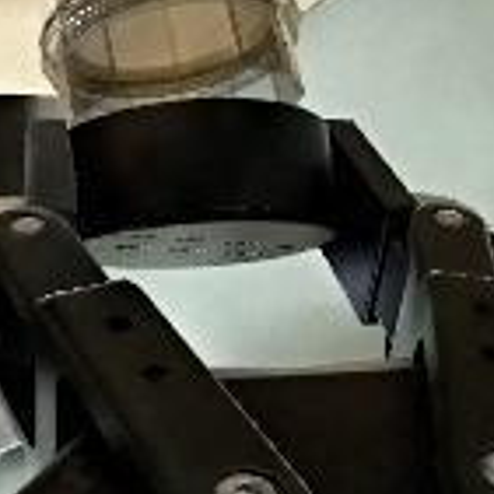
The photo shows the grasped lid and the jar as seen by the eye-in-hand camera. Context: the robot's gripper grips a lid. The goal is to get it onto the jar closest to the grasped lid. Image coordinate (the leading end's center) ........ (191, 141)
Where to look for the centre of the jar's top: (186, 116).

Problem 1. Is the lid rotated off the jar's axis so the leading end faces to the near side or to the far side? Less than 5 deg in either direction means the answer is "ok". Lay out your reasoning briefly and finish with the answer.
If it were straight, the lid would be seen about 71° from end-on
It's seen about 74° from end-on
Its back end leans 74 - 71 = 3° to the far side, so its leading end points to the near side
Answer: ok
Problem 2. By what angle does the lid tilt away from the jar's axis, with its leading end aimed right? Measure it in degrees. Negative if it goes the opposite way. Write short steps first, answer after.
Leading end at (191, 141)
10 mm back along its center line: (195, 195)
If it were straight, that would be at (202, 193)
The difference has a component of 6.5 px left
At about 5.56 px/mm, that's 6.5 / 5.56 = 1.2 mm
Its back end leans asin(1.2 / 10) = 7° that way, so its leading end points right
Answer: 7
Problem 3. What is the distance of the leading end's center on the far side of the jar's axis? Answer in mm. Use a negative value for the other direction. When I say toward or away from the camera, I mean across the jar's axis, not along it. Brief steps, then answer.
Leading end at (191, 141), jar at (186, 116)
Gap along the axis ≈ 3.4 mm
Pushed straight on, it lands at (188, 124)
Its miss has a component of 7.5 px to the far side
Scale that way ≈ 1.89 px/mm
Offset = 7.5 / 1.89 = 4.0 mm
Answer: 4.0
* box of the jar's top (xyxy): [68, 63, 304, 159]
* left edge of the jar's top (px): (68, 141)
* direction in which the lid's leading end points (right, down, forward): [-0.02, -0.97, 0.24]
